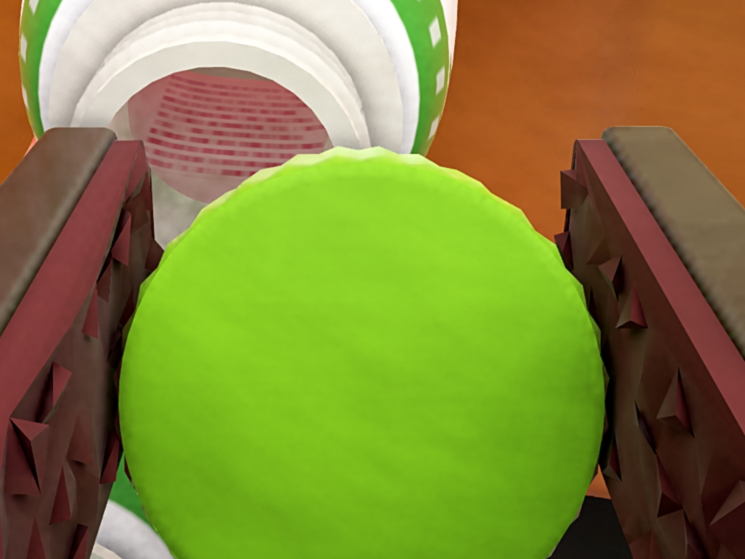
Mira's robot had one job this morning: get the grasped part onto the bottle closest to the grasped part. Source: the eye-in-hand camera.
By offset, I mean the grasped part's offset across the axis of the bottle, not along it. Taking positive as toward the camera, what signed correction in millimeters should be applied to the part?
+8.6 mm
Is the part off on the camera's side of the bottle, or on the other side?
the other side
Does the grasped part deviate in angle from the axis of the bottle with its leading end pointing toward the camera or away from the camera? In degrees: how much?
away, 20°
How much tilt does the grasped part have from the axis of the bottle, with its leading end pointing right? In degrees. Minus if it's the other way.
3
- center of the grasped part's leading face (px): [358, 351]
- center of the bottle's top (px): [218, 185]
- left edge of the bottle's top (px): [67, 185]
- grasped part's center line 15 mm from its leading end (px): [360, 401]
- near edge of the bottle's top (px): [214, 39]
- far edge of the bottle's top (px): [221, 315]
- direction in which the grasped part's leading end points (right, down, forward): [0.01, -0.07, 1.00]
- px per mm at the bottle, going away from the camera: 11.0
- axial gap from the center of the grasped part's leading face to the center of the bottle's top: 12.5 mm
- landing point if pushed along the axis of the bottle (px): [348, 276]
